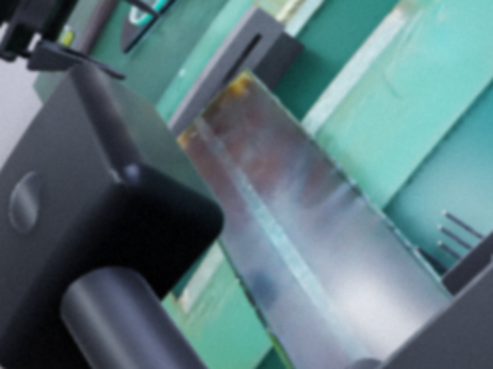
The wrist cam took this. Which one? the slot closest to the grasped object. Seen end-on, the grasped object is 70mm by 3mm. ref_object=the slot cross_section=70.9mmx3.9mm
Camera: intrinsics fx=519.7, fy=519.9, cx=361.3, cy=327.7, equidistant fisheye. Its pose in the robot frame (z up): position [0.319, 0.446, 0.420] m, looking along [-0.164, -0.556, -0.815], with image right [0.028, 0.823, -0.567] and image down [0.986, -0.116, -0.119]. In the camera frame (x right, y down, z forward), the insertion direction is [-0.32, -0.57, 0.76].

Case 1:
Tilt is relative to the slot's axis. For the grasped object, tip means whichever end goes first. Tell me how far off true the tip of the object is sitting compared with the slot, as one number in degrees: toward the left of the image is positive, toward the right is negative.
12°

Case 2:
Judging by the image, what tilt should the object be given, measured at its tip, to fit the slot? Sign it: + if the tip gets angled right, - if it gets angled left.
12°

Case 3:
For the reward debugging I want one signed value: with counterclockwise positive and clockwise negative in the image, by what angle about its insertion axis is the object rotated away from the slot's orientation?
-10°

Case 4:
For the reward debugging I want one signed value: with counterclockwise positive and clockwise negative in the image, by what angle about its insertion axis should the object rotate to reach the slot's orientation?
10°

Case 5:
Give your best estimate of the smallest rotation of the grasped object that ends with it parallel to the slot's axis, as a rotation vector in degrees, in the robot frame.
[12, -16, 4]

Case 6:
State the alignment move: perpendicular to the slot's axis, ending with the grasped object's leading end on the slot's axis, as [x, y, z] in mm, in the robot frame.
[-13.9, 15.5, 0.2]

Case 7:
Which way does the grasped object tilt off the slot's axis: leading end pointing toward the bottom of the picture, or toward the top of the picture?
up

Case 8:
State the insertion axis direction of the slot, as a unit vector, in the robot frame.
[-0.69, -0.62, -0.37]

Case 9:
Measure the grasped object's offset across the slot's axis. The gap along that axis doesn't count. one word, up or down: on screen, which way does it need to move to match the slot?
up

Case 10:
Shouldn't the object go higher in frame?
Yes

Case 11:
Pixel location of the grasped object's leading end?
(207, 109)

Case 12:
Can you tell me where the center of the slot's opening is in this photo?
(225, 80)

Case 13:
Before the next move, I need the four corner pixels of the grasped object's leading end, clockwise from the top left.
(246, 67), (249, 70), (171, 150), (168, 148)

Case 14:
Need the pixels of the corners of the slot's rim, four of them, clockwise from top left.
(257, 32), (262, 36), (196, 129), (190, 125)

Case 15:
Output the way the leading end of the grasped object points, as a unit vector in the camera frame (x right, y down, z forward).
[-0.50, -0.71, 0.49]

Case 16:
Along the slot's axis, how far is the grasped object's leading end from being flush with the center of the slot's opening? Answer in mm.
Can't tell exactly from nearly end-on: probably 0 to 19 mm. A side view would settle it.

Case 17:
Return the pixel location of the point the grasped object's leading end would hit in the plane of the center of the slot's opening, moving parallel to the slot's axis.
(207, 108)
